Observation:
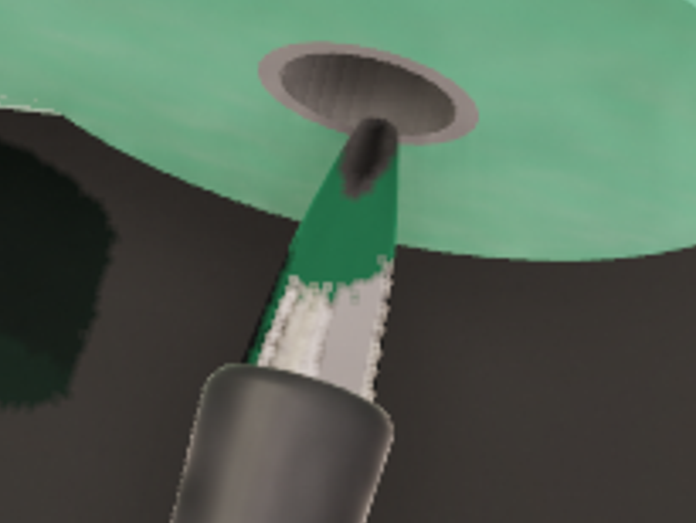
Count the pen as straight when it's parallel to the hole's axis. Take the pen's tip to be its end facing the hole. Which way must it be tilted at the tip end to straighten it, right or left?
left

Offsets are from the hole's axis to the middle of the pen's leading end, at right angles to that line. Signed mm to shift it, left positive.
1.2 mm

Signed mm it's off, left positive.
-1.2 mm

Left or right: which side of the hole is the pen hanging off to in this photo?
right

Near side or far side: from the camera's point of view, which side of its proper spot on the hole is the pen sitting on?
Far side
